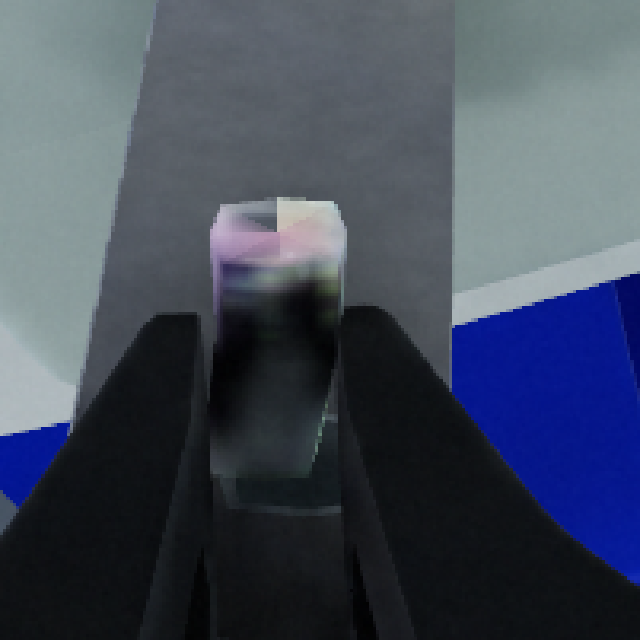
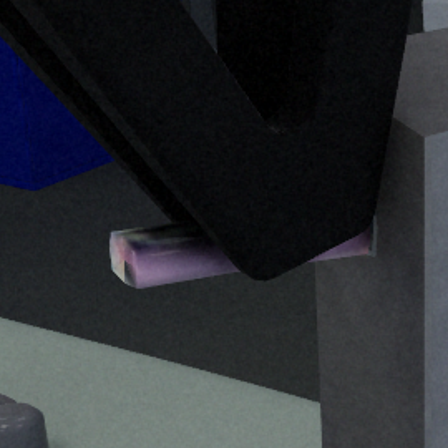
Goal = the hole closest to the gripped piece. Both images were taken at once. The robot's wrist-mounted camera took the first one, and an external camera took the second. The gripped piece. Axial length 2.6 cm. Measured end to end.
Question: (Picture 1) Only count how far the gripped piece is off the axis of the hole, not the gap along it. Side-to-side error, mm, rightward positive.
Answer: -3.3 mm
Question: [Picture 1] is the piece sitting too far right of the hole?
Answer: no
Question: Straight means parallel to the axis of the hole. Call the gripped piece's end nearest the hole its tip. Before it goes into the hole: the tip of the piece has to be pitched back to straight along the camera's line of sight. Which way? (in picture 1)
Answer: Toward the lens
